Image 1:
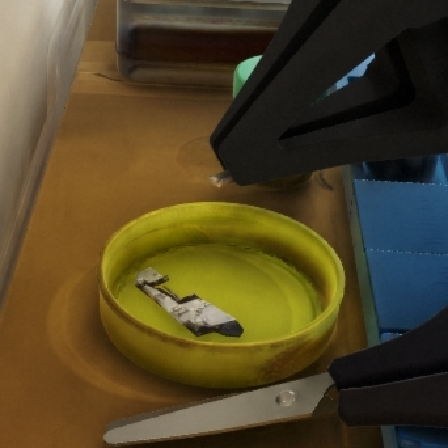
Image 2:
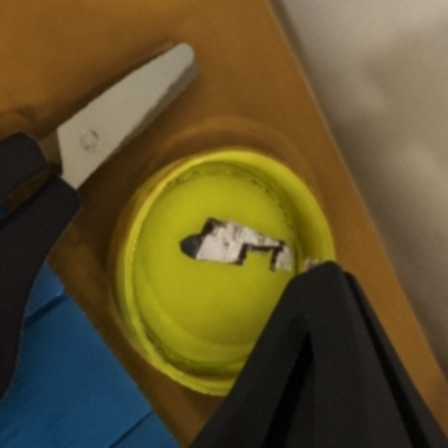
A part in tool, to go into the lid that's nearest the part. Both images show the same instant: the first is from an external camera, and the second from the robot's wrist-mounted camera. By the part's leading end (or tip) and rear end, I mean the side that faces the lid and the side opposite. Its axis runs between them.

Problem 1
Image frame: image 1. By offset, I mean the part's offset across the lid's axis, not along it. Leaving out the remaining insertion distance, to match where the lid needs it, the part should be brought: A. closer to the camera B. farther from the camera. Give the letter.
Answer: B
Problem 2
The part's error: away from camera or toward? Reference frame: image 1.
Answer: Toward the camera.
